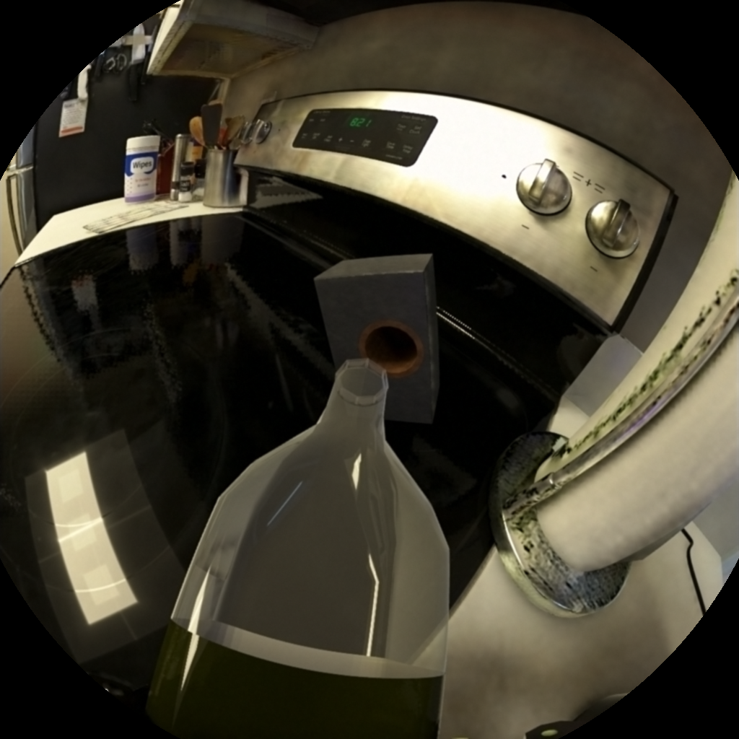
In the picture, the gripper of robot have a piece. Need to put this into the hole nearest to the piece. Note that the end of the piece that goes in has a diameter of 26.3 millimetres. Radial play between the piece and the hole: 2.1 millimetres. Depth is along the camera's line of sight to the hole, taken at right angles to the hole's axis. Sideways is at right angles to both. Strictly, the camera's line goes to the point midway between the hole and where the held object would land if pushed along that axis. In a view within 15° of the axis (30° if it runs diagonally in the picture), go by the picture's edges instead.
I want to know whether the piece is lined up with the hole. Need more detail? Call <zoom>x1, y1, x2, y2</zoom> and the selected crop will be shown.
<zoom>190, 280, 480, 570</zoom>
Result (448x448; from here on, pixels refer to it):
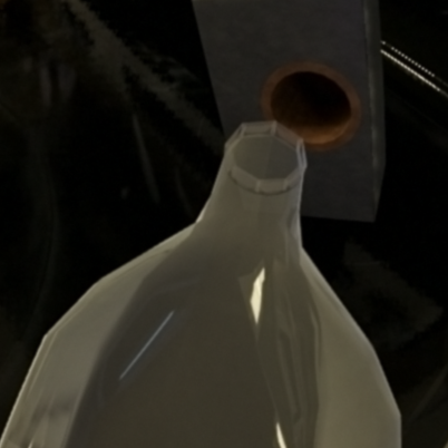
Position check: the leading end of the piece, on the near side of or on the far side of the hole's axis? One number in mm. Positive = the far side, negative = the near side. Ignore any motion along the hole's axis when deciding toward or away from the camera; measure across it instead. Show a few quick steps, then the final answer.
Leading end at (266,153), hole at (310,108)
Gap along the axis ≈ 33.6 mm
Pushed straight in, it lands at (295,100)
Its miss has a component of 0.9 px to the near side
Scale that way ≈ 2.27 px/mm
Offset = 0.9 / 2.27 = 0.4 mm
=> -0.4
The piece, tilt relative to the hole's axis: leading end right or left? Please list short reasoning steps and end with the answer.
Leading end at (266,153)
50 mm back along its center line: (236,290)
If it were straight, that would be at (197,279)
The difference has a component of 40.1 px right
At about 4.4 px/mm, that's 40.1 / 4.4 = 9.1 mm
Its tail end leans asin(9.1 / 50) = 10° that way, so its leading end points left
=> Left
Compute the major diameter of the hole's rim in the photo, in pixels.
83 px
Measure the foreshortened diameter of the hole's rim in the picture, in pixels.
69 px
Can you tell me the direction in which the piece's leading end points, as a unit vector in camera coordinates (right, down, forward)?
[0.12, -0.60, 0.79]
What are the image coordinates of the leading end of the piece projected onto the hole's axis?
(283,163)
